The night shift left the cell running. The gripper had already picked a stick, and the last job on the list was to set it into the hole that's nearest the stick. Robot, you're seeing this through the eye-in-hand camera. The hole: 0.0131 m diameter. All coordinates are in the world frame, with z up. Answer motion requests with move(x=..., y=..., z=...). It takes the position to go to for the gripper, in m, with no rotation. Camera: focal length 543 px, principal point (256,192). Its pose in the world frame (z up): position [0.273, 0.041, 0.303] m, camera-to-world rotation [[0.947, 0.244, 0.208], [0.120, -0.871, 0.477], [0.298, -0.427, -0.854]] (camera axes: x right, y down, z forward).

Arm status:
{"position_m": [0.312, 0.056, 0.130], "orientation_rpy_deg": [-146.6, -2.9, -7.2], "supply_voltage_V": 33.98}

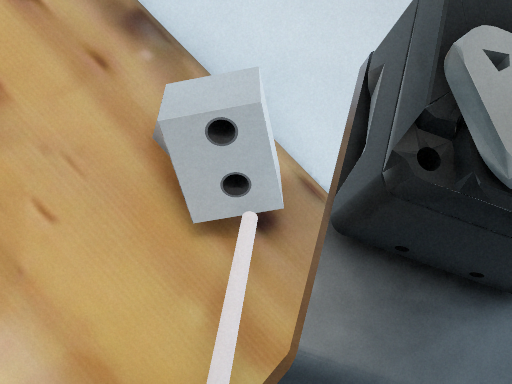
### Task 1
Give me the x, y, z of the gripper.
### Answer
[0.312, 0.056, 0.130]
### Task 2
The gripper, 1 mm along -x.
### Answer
move(x=0.311, y=0.056, z=0.130)
